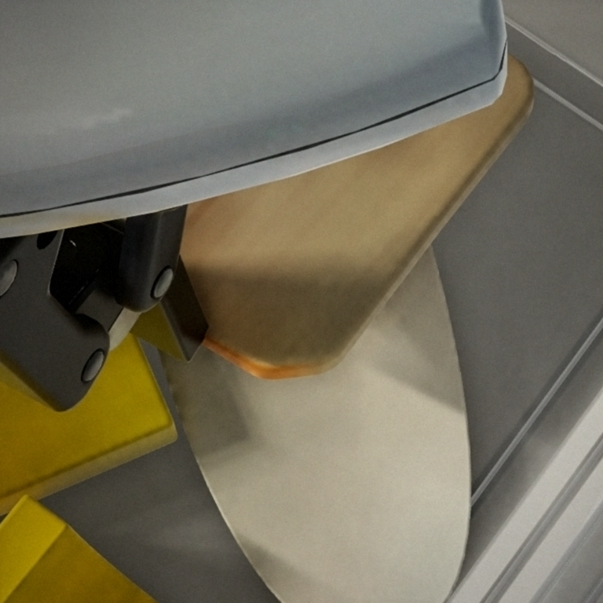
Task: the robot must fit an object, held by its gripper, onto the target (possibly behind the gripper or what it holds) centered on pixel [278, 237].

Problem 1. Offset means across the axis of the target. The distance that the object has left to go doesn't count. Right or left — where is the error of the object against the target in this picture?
Right
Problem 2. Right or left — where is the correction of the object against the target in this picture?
Left
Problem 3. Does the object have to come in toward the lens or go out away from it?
in
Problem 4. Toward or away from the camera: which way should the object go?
Toward the camera
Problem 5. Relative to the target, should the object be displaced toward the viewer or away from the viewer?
Toward the viewer
